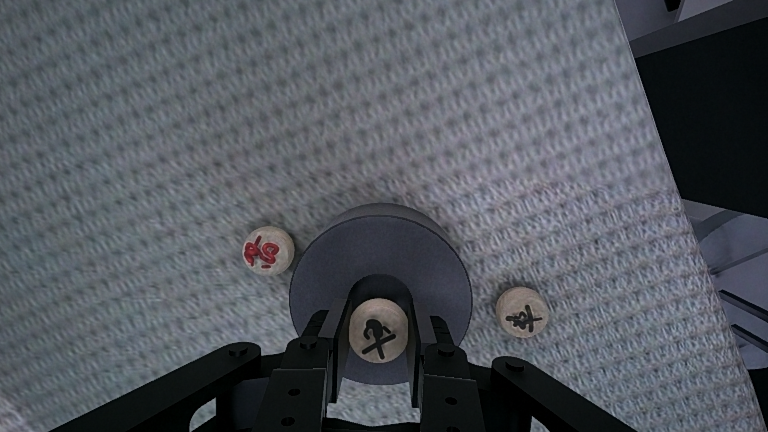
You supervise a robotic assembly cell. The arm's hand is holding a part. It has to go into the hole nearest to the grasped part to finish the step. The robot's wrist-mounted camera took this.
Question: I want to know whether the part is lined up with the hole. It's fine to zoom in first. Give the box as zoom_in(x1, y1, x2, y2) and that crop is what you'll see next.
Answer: zoom_in(290, 230, 440, 380)
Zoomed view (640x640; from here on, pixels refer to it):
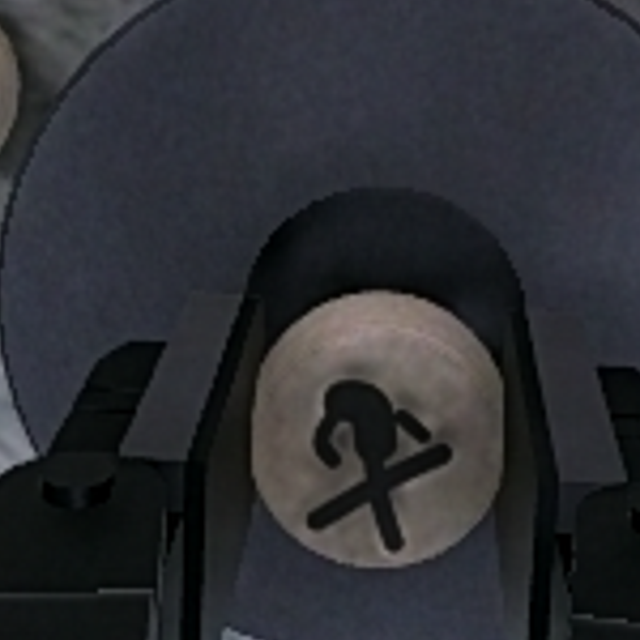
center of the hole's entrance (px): (383, 320)
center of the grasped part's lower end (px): (380, 402)
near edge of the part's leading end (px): (391, 287)
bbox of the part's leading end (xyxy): [260, 287, 501, 515]
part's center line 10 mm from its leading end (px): (377, 449)
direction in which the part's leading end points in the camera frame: [0.02, -0.14, 0.99]
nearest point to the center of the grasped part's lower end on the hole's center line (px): (378, 372)
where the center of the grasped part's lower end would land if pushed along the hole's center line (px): (385, 348)
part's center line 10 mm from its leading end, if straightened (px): (375, 456)
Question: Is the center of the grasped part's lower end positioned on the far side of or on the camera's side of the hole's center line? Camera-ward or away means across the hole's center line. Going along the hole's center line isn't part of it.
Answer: far side
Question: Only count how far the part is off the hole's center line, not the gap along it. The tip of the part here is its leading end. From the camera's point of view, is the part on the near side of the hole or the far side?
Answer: The far side.
